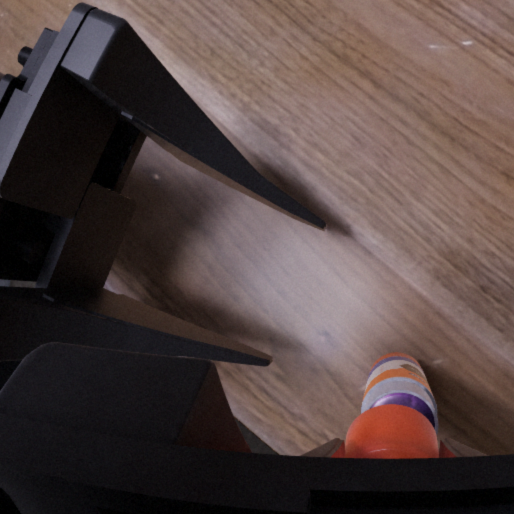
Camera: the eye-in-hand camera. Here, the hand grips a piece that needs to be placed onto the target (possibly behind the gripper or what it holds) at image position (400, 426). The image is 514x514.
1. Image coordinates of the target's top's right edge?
(438, 425)
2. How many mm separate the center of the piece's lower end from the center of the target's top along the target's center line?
Can't tell exactly from nearly end-on: about 6 to 26 mm. A look from the side would help.
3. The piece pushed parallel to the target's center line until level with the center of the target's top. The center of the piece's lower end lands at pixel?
(391, 432)
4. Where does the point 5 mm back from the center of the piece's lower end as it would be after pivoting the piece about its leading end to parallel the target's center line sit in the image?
(391, 448)
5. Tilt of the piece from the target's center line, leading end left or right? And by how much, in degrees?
left, 0.2°
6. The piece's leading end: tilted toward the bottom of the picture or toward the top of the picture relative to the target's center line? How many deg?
up, 13.4°
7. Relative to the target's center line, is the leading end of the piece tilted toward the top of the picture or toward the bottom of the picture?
up
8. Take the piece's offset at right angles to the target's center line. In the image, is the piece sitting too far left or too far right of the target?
Left
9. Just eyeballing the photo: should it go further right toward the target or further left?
It should go further right.
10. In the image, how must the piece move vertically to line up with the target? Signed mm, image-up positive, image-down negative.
+2.1 mm
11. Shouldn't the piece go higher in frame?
Yes
